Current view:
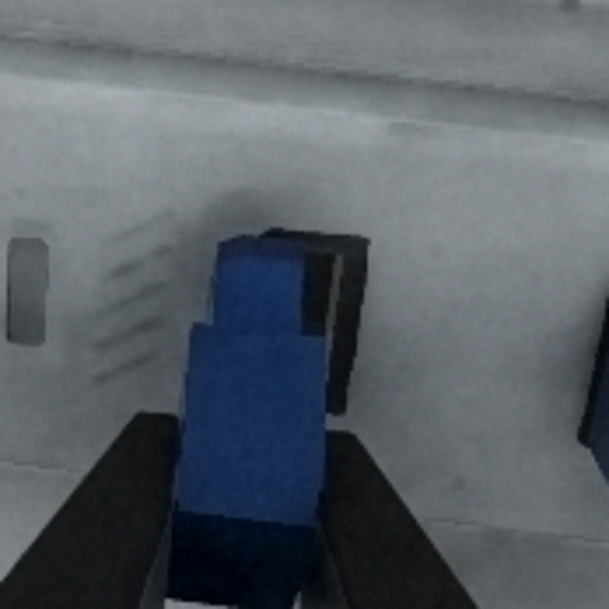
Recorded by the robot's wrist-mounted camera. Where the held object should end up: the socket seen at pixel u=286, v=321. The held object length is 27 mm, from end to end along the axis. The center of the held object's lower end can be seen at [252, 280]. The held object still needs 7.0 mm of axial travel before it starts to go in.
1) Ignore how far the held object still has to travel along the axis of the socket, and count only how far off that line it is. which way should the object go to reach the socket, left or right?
right
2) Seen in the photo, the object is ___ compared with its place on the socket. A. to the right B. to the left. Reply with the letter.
B
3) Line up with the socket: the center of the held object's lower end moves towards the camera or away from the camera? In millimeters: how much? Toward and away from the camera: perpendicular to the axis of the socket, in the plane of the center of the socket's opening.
10 mm away
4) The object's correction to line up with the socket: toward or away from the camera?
Away
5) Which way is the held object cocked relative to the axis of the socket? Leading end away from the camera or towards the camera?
towards
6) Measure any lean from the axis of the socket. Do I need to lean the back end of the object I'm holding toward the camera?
Yes.
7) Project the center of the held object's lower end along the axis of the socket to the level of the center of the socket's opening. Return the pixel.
[255, 235]
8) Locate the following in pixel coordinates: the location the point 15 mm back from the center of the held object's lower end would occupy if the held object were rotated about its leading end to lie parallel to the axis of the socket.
[243, 389]
